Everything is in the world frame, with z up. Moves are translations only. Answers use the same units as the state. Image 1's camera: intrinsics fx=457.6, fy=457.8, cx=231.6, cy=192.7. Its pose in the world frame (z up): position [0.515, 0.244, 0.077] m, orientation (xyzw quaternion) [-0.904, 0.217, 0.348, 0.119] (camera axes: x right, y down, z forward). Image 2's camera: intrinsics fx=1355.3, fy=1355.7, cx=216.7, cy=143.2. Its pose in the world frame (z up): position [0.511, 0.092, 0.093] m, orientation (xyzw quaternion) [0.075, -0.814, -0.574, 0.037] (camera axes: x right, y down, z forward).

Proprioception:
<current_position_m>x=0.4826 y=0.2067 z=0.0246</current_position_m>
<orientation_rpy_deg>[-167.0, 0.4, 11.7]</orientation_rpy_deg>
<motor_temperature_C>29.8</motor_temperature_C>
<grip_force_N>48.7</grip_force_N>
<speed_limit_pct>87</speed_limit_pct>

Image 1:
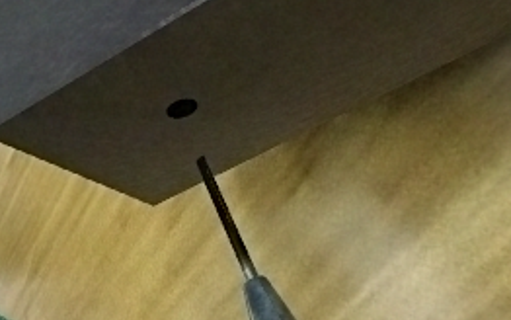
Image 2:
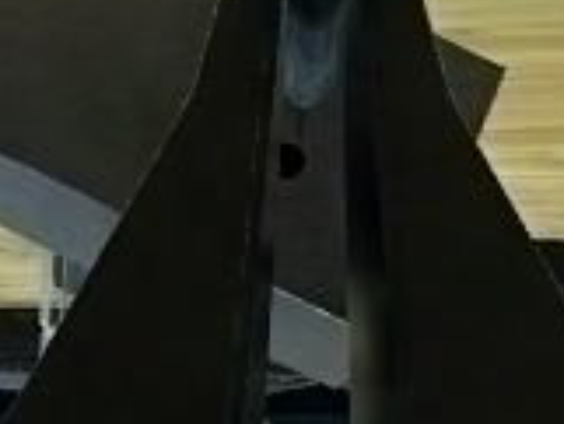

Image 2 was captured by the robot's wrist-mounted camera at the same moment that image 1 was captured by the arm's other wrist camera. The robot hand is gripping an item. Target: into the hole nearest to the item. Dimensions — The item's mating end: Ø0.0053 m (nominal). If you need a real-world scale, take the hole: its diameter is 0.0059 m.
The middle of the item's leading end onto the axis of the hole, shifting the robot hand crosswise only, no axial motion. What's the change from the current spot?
x=-0.0004 y=0.0000 z=-0.0002
